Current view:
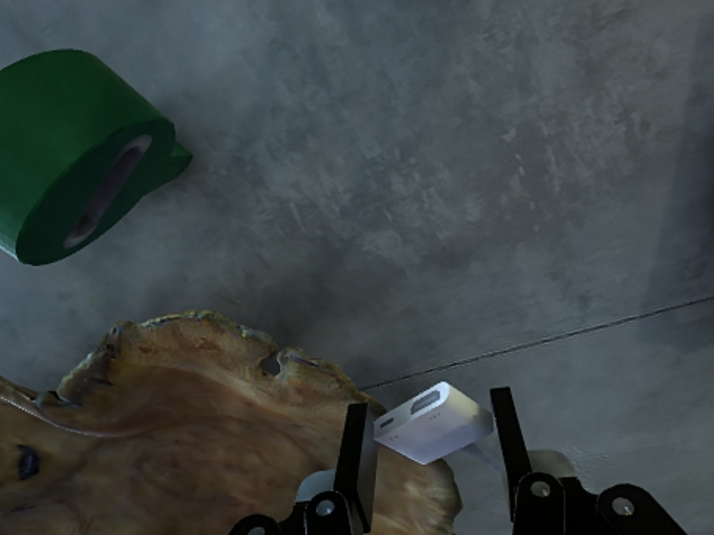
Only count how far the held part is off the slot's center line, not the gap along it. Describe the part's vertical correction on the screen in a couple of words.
Move it down
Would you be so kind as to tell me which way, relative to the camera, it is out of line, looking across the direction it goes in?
Toward the camera
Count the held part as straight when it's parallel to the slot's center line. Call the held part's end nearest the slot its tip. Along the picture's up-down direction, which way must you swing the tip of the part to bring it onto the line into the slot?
Upward
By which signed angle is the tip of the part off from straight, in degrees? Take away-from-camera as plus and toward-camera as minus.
-12.5°
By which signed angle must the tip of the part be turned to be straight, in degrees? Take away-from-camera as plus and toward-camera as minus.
+12.5°
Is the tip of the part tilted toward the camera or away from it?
toward
